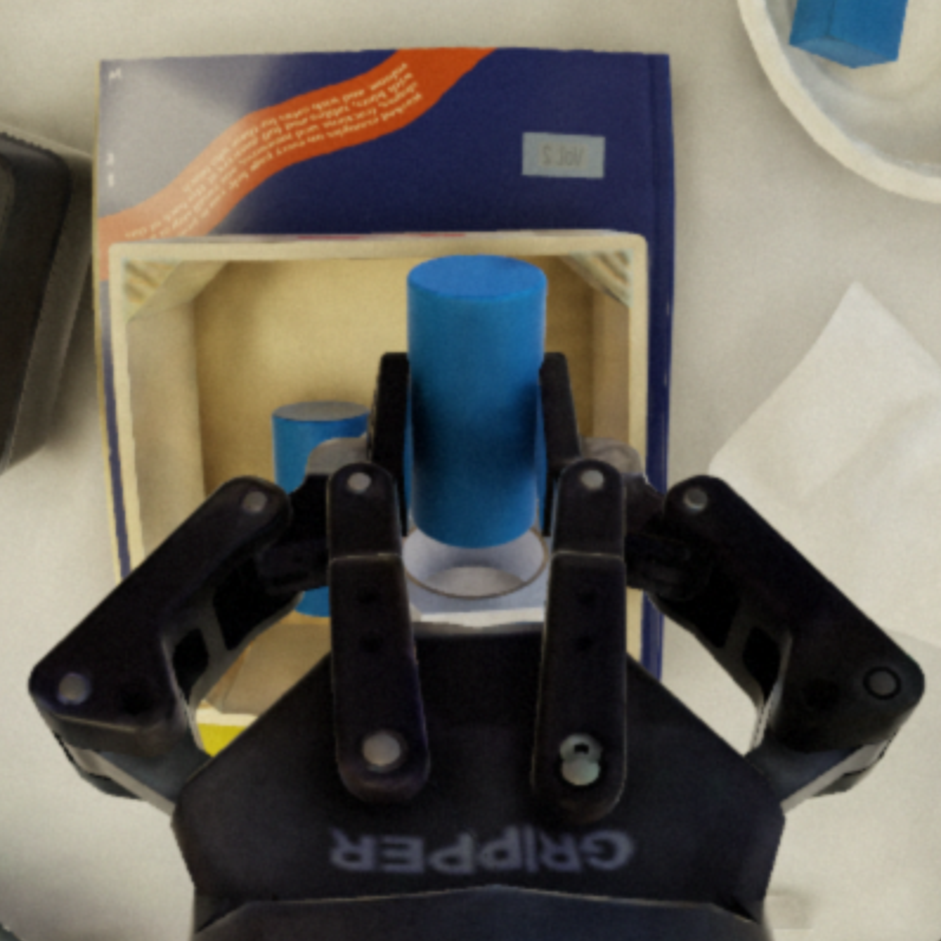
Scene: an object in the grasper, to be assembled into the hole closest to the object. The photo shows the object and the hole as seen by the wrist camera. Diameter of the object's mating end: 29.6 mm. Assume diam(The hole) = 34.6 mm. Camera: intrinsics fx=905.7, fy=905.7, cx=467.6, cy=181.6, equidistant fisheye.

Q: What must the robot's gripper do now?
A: Move the object 4 mm to the far side. Then guide it straight in.
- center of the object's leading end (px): [473, 514]
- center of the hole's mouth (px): [472, 552]
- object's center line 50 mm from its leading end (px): [475, 318]
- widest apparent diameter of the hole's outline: 141 px
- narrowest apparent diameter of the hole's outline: 82 px
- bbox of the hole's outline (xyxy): [402, 513, 542, 595]
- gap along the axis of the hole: 14 mm
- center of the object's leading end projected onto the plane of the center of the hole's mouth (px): [473, 560]
